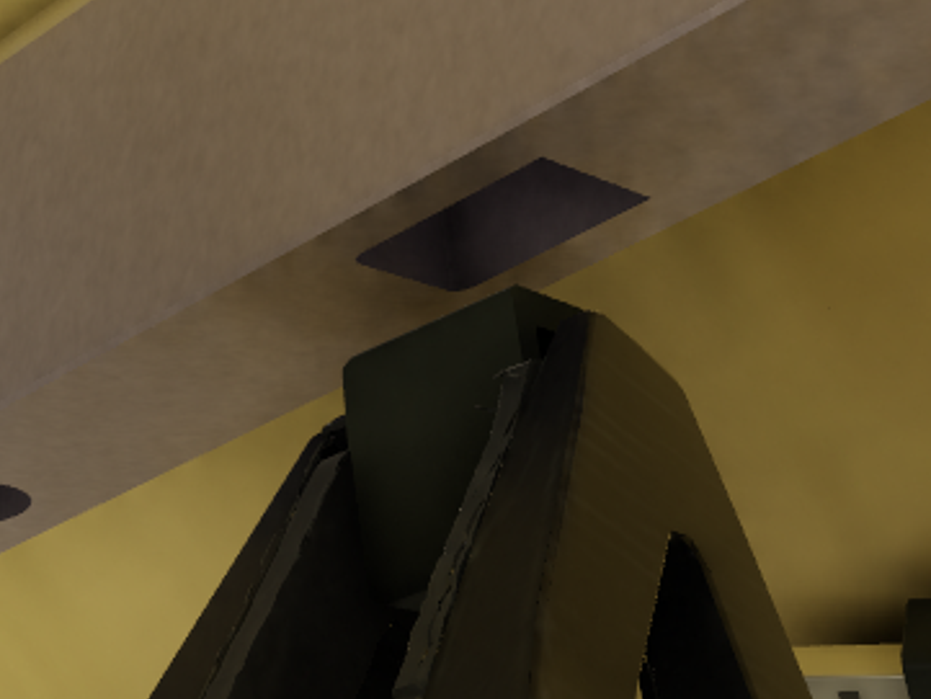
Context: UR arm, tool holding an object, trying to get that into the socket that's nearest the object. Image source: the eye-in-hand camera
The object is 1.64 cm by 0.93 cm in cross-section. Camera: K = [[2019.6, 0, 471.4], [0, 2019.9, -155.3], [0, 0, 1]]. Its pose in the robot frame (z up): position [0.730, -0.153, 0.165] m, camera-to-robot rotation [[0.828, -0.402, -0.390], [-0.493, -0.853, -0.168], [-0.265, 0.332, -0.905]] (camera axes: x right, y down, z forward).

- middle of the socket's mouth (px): [498, 229]
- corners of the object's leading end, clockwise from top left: [334, 359], [509, 281], [586, 310], [415, 383]
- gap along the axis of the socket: 3.3 mm
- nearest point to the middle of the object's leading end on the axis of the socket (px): [504, 274]
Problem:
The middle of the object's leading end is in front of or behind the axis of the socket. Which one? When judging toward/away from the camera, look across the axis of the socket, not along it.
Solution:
behind
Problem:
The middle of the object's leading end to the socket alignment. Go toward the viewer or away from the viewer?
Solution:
toward
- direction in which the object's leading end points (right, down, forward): [-0.15, -0.81, 0.56]
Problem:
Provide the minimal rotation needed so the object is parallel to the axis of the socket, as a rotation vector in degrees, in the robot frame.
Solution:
[-1, 0, 0]
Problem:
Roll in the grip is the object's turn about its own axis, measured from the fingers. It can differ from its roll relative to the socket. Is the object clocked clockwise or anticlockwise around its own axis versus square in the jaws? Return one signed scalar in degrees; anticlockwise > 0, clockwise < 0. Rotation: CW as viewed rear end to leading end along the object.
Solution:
1.4
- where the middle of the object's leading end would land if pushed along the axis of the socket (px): [454, 292]
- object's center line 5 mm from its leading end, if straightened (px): [468, 402]
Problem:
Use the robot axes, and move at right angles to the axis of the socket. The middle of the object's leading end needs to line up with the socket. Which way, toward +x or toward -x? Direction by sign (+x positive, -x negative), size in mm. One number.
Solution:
8.1
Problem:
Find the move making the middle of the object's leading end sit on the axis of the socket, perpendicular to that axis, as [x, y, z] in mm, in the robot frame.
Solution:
[8.1, 5.0, 4.3]
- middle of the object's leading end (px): [460, 335]
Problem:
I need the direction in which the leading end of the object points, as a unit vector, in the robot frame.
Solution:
[-0.01, 0.67, -0.74]
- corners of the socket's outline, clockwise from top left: [347, 260], [541, 156], [651, 198], [459, 294]
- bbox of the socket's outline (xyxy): [347, 156, 651, 294]
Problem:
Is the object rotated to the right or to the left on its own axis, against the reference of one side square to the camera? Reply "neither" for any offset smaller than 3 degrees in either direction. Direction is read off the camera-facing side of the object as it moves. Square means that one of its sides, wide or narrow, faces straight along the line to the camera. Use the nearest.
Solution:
left
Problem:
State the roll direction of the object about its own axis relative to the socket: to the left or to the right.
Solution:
right
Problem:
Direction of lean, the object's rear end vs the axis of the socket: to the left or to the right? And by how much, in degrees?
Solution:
right, 1.2 degrees
